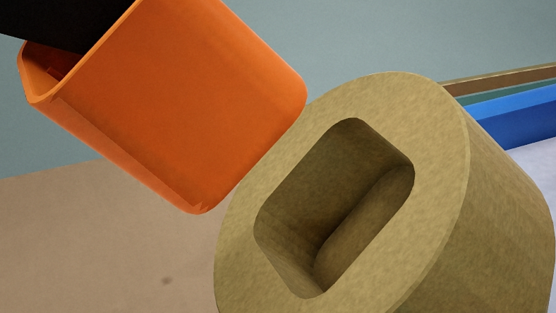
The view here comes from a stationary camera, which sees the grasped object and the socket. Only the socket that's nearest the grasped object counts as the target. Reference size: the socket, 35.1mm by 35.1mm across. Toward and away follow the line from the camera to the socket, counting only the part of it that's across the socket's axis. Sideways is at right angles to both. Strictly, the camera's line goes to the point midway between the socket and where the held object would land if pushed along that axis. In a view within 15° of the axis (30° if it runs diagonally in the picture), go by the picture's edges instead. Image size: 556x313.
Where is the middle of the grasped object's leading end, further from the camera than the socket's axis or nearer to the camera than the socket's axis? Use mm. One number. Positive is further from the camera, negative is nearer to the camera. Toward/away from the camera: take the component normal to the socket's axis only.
-0.6
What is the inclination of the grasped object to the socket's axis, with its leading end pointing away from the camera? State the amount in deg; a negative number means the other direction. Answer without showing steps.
-1
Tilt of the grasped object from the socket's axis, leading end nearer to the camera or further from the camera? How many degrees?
1 degree nearer
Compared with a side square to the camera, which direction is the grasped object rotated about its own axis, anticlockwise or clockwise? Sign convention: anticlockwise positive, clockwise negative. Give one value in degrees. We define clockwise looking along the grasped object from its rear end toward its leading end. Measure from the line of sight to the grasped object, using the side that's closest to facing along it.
-6
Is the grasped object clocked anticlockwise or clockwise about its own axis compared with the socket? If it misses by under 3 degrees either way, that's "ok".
ok
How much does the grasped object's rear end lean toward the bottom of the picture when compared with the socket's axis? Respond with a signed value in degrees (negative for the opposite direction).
-1
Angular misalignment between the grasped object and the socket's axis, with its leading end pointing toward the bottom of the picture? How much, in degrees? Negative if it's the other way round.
1
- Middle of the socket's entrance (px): [328, 202]
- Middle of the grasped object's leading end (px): [232, 129]
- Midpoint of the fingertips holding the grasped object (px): [118, 27]
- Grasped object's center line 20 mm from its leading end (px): [154, 64]
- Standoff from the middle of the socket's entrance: 29.1 mm
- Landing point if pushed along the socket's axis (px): [329, 204]
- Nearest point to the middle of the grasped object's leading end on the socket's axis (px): [232, 127]
